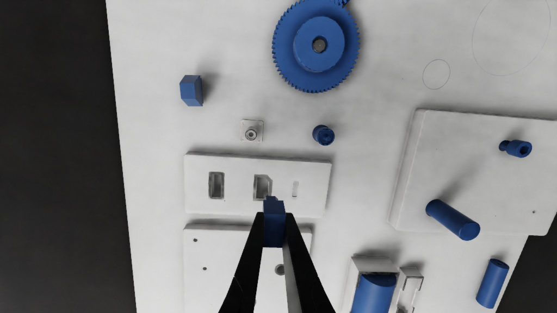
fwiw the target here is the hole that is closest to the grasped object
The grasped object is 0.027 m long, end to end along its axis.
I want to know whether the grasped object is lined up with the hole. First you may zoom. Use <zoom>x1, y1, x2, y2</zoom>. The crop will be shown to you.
<zoom>230, 140, 340, 250</zoom>
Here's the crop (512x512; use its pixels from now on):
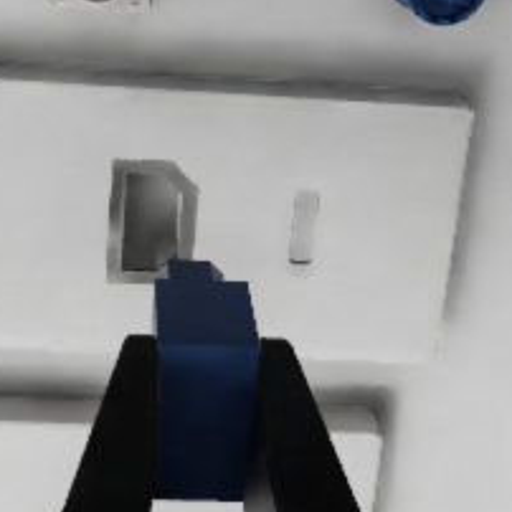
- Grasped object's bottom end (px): (191, 314)
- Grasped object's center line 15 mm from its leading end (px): (197, 371)
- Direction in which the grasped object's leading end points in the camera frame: [-0.08, -0.28, 0.96]
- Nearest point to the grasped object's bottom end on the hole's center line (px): (154, 334)
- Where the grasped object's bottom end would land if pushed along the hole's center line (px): (182, 206)
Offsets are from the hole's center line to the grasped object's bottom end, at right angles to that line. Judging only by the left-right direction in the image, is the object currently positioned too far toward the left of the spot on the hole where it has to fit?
No
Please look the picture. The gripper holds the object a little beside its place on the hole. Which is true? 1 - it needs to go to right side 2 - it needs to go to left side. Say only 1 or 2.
2
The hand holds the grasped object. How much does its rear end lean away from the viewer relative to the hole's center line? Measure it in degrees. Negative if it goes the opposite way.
0
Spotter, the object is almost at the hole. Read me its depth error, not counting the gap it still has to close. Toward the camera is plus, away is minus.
+3 mm
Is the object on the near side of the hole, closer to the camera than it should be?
Yes
